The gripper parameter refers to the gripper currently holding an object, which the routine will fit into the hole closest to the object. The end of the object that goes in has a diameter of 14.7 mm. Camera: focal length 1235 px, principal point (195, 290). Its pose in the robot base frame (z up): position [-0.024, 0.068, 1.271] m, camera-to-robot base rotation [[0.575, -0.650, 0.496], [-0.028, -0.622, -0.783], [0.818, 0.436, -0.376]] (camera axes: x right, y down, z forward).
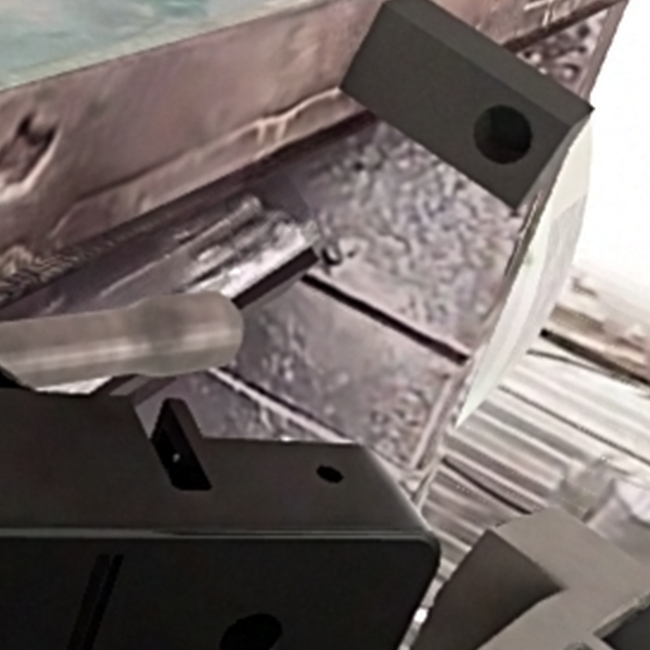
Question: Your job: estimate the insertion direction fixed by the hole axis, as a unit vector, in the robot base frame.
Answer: [0.91, -0.41, 0.00]
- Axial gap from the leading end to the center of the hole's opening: 155.9 mm
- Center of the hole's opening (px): (502, 135)
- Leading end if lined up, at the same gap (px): (226, 328)
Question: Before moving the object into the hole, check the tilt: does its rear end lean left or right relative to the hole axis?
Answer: Left
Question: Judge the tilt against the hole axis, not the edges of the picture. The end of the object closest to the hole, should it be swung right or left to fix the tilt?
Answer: It should be swung left.
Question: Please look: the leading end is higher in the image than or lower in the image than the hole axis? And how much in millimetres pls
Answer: Higher, 0.3 mm
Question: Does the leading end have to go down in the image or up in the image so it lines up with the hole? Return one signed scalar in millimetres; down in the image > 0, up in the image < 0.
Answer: 0.3
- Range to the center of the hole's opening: 37.4 cm
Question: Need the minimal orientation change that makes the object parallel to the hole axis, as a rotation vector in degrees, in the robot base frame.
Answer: [8, 18, 6]
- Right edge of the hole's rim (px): (532, 139)
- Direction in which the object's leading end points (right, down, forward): [0.76, -0.08, 0.65]
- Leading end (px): (226, 326)
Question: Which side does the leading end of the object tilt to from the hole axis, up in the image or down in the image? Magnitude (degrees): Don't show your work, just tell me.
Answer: Down, 10 degrees
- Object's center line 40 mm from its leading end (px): (54, 350)
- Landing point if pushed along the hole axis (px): (502, 134)
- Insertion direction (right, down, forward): [0.54, -0.34, 0.77]
